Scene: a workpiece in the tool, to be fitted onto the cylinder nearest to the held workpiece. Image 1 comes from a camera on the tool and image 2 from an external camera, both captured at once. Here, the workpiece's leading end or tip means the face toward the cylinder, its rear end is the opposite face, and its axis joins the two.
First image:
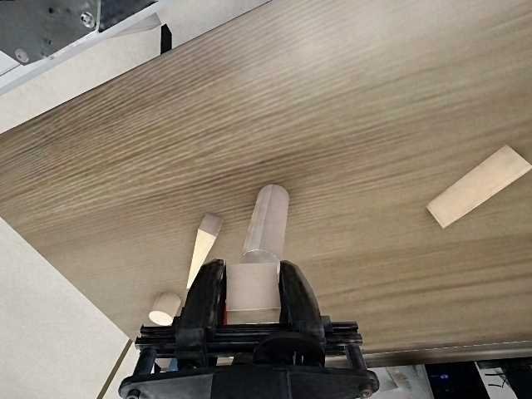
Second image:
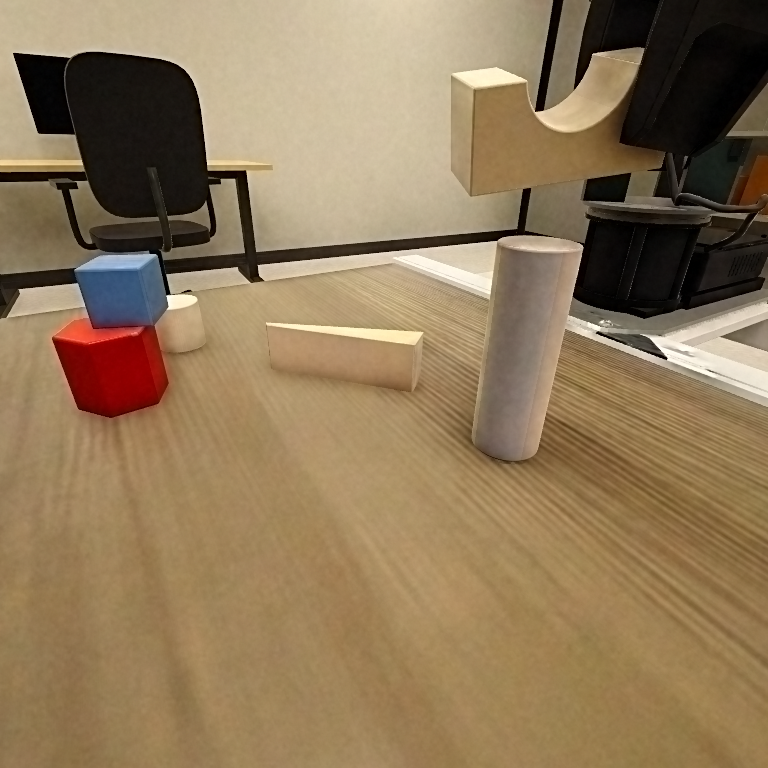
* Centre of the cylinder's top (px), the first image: (260, 265)
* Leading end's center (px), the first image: (250, 291)
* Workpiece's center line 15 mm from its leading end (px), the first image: (251, 313)
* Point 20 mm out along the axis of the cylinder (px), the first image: (255, 287)
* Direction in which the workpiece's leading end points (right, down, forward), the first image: [-0.08, -0.67, 0.73]
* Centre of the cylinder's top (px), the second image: (539, 241)
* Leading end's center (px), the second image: (548, 169)
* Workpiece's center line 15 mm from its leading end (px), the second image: (555, 119)
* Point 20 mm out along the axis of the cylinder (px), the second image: (550, 180)
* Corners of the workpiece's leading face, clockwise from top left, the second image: (450, 170), (616, 145), (662, 168), (470, 197)
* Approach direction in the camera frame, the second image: [-0.02, 0.88, 0.48]
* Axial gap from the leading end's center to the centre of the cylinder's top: 23.3 mm
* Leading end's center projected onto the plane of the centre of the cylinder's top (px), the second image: (536, 240)
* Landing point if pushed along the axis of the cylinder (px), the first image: (256, 265)
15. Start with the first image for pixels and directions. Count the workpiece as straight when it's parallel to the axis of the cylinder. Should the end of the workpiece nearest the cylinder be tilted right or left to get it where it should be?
right
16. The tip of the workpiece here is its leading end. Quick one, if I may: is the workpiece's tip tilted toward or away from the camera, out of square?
Toward
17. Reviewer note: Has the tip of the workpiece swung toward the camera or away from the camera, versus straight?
The tip has swung 7° toward the camera.
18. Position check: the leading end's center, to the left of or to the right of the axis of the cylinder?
Left
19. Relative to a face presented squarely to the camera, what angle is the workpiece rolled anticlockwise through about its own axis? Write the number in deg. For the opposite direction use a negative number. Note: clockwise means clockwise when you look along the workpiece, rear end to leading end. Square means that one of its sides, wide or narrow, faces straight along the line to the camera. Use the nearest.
-3
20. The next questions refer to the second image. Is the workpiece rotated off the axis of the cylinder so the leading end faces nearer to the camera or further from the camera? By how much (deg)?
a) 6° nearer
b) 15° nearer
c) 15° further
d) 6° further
c
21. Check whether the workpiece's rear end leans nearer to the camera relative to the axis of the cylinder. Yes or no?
Yes
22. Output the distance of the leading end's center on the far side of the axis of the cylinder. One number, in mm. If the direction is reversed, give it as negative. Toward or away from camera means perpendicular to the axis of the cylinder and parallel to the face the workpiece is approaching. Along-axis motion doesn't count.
2.6
